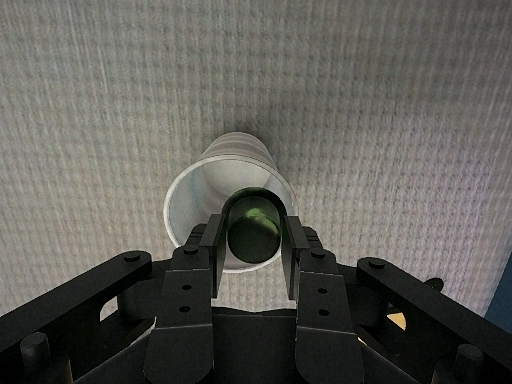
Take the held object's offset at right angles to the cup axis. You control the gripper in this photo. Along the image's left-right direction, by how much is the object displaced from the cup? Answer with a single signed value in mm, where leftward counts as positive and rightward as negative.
-12.1 mm
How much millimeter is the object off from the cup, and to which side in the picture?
12.1 mm to the right
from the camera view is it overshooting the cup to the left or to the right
to the right
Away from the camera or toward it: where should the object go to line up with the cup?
Away from it
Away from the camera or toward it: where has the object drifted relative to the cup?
Toward it
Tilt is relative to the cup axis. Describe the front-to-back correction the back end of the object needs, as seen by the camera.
Leaning away from the camera
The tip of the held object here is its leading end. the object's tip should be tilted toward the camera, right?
yes
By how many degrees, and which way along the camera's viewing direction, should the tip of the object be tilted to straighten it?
10° toward the camera
